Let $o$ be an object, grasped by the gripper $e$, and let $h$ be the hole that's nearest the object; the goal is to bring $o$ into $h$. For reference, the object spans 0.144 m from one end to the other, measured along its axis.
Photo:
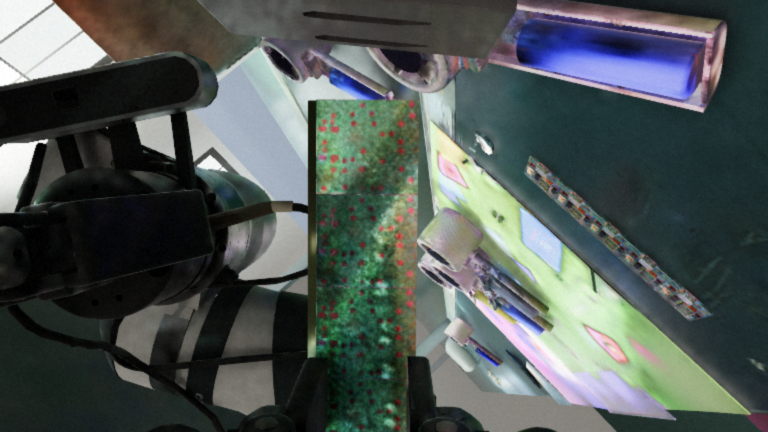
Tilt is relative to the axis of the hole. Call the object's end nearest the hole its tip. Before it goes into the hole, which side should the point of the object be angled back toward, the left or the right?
It should be angled back toward the right.
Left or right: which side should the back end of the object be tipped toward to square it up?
Left
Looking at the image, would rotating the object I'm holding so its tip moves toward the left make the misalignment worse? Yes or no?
Yes
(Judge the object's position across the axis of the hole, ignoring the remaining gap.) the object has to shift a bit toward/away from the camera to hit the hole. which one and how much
away, 3.0 mm
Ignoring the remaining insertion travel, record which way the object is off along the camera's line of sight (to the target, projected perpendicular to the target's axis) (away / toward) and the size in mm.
Toward, 3.0 mm
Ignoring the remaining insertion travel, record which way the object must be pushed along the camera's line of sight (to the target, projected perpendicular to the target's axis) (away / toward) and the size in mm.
Away, 3.0 mm
